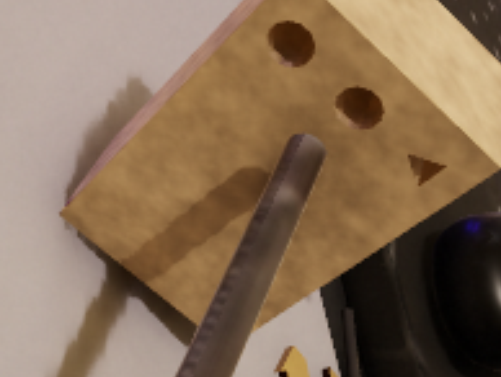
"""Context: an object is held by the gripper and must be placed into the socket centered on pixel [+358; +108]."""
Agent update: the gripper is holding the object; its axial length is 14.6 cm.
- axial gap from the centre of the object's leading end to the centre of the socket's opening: 4.2 mm
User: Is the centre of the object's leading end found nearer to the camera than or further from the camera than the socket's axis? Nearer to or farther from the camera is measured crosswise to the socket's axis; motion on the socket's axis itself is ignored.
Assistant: further
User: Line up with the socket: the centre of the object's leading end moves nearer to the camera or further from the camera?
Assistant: nearer
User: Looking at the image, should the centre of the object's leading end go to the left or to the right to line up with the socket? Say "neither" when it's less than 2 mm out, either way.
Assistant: right
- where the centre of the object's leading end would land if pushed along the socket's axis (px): x=312, y=137
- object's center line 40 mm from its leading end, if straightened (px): x=243, y=293
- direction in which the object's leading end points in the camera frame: [0.34, -0.73, 0.60]
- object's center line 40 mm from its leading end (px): x=232, y=313
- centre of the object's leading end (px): x=306, y=149
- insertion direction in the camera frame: [0.30, -0.64, 0.71]
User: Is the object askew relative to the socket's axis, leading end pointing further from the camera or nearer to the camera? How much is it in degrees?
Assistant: nearer, 8 deg
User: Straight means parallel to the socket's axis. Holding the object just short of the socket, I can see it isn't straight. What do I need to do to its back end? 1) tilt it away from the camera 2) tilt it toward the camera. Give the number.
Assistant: 2
